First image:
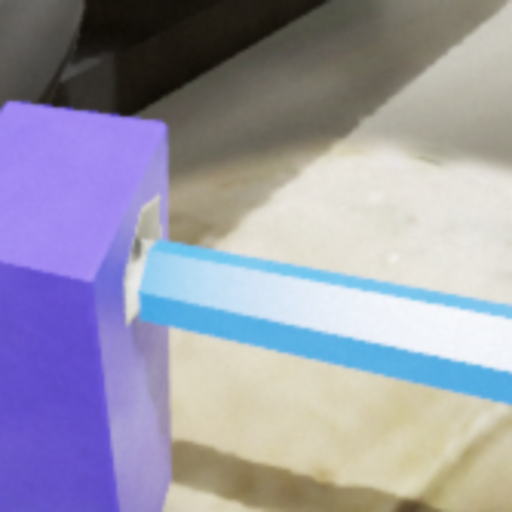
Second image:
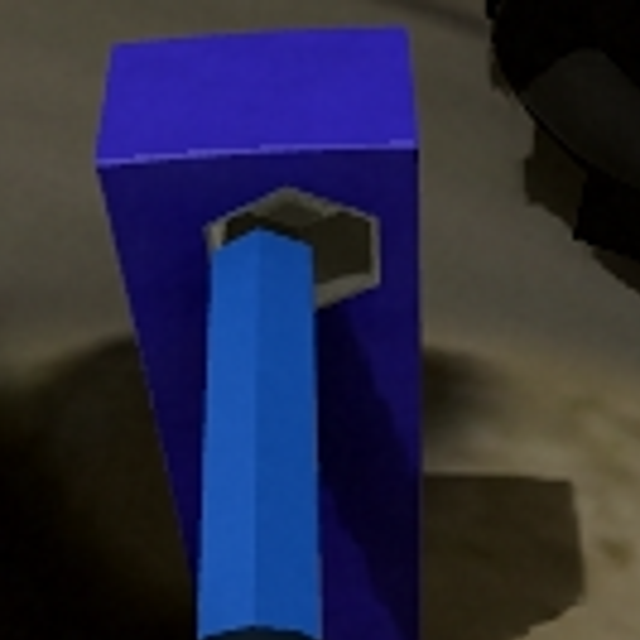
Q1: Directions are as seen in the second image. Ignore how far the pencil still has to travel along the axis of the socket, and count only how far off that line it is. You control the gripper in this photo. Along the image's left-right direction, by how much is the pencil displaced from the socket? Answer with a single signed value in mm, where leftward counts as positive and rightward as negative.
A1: +2.5 mm
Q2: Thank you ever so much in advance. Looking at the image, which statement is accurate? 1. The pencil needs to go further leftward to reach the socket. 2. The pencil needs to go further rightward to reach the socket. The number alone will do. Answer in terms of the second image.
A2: 2
